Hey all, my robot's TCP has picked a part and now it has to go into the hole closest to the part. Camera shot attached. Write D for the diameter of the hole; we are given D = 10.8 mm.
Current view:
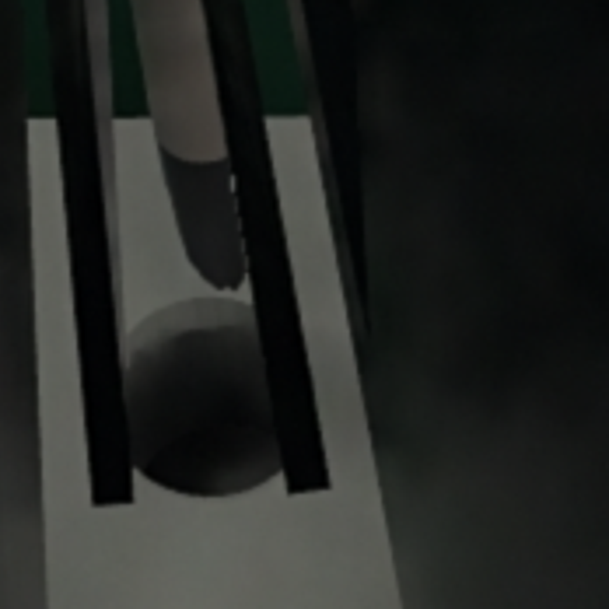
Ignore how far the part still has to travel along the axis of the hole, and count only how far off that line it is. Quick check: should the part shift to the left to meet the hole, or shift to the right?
It should shift to the left.
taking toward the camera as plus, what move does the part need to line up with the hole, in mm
+3.4 mm
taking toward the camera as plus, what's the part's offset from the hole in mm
-3.4 mm
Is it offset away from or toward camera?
Away
